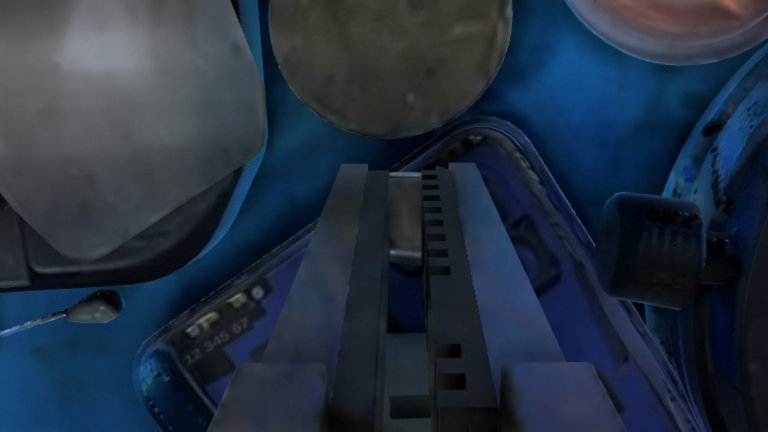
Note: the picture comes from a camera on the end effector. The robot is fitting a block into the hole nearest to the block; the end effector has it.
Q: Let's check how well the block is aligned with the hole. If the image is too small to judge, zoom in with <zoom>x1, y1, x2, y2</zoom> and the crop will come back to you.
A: <zoom>230, 12, 650, 432</zoom>
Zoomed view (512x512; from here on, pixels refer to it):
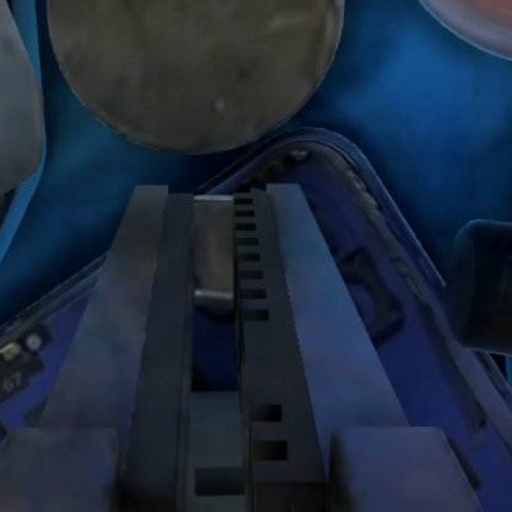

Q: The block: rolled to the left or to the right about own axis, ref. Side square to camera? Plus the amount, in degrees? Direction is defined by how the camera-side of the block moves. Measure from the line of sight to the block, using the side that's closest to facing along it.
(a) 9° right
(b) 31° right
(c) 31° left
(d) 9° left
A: d

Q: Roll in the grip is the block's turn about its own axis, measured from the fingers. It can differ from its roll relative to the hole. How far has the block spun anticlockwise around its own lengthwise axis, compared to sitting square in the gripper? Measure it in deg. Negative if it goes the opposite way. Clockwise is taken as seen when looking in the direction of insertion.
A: -10

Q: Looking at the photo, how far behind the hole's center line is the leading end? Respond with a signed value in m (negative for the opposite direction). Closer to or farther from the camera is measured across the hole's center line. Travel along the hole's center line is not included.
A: 0.0037

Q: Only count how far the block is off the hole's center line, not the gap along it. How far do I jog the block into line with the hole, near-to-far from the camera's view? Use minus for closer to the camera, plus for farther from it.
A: -3.7 mm

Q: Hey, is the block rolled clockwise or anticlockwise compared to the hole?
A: clockwise

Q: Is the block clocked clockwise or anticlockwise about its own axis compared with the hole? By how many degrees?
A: clockwise, 11°

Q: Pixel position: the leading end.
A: (217, 305)

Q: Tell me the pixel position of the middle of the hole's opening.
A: (239, 480)

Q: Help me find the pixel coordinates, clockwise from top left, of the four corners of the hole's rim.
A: (194, 467), (281, 465), (288, 493), (193, 496)

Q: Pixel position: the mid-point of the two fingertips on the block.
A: (217, 239)

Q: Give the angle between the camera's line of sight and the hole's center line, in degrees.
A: 66°

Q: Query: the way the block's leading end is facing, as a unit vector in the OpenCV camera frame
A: [0.00, 0.99, 0.17]

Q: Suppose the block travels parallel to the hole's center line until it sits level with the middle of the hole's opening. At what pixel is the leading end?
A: (221, 467)

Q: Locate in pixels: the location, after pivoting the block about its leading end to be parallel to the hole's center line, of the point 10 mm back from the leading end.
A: (215, 219)
